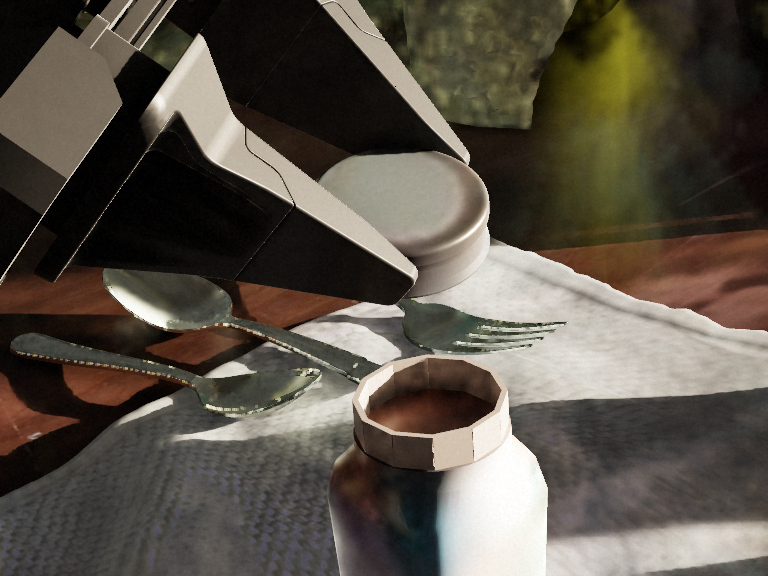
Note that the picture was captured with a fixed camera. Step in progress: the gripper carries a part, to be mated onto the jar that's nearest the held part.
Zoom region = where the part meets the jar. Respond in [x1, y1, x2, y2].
[180, 130, 550, 500]
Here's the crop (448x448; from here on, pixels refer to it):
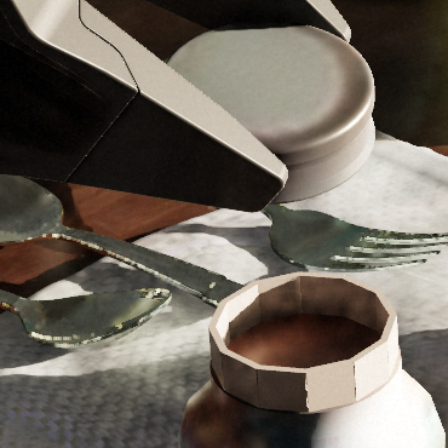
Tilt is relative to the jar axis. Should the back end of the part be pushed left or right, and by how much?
Left, 2.6°
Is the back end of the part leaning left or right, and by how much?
Right, 2.6°
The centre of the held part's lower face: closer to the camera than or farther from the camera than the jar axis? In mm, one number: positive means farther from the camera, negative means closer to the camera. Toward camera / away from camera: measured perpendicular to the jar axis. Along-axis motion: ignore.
18.5
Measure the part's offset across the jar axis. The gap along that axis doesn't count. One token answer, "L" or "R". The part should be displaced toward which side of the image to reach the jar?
R
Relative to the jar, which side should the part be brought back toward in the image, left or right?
Right
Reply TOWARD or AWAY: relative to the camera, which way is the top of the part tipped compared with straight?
TOWARD
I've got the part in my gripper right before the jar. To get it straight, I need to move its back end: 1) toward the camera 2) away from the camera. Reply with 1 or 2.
2
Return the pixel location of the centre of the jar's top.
(302, 320)
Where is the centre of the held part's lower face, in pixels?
(265, 135)
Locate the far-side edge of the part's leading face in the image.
(261, 69)
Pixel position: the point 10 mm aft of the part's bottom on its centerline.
(264, 94)
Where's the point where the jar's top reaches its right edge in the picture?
(396, 313)
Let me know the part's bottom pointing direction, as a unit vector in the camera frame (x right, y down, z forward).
[0.02, 0.77, 0.64]
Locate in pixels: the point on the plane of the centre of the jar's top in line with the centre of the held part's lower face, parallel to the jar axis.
(275, 272)
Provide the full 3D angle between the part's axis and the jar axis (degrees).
11.1°
